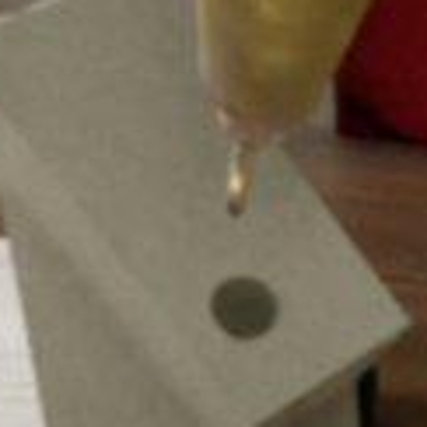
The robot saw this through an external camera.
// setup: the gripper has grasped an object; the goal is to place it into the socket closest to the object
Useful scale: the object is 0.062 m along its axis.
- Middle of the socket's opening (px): (245, 307)
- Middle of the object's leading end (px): (235, 211)
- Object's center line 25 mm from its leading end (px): (268, 55)
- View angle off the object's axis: 20°
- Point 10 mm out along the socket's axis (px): (256, 273)
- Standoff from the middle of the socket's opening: 8.8 mm
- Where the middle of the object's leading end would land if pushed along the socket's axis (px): (227, 247)

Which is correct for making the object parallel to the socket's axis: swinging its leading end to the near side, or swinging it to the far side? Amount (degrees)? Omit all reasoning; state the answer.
Near side, 1°

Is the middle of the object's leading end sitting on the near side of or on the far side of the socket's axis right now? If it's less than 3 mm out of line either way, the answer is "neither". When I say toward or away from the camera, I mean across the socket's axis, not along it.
Far side

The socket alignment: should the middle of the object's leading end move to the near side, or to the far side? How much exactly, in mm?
Near side, 4.9 mm
